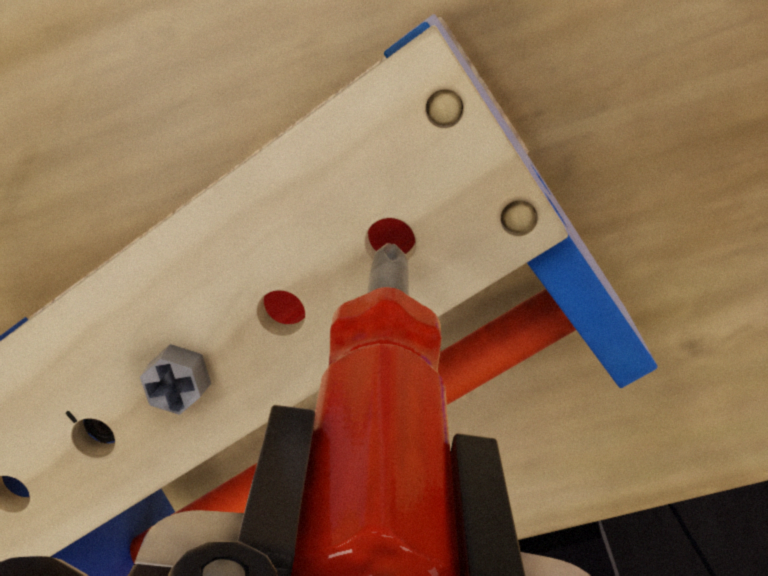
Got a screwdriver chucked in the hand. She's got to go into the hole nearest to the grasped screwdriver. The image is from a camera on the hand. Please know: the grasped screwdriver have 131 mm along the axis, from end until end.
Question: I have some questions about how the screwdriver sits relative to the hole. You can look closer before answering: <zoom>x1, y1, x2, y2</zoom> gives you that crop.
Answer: <zoom>320, 180, 450, 310</zoom>
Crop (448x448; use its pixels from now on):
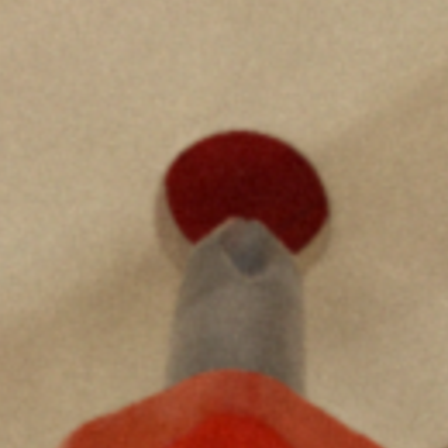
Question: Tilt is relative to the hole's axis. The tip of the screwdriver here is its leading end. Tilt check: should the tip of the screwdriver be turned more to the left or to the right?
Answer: right
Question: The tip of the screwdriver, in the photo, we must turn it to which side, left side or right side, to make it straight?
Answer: right
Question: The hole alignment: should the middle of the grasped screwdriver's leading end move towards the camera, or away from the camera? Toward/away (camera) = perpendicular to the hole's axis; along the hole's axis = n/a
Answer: away
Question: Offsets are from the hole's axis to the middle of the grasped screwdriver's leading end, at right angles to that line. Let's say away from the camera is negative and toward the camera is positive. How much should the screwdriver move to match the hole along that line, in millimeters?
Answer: -1.1 mm
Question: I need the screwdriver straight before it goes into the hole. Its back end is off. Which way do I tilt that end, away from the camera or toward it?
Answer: Toward the camera.
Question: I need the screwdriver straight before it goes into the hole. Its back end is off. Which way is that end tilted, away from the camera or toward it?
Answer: Away from the camera.
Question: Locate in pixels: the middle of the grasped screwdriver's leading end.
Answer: (242, 239)
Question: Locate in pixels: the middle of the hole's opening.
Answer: (241, 216)
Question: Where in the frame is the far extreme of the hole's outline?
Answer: (220, 296)
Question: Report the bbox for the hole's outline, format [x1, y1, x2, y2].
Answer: [155, 132, 328, 298]
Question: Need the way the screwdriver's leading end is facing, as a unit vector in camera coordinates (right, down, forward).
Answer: [0.03, -0.41, 0.91]
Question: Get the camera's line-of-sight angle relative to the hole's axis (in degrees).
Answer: 17°
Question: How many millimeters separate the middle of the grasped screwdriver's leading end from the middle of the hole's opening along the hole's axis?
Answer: 9.4 mm
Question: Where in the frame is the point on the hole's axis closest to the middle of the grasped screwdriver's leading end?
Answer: (232, 249)
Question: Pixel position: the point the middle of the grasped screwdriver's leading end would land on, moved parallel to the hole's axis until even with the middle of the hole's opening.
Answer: (250, 206)
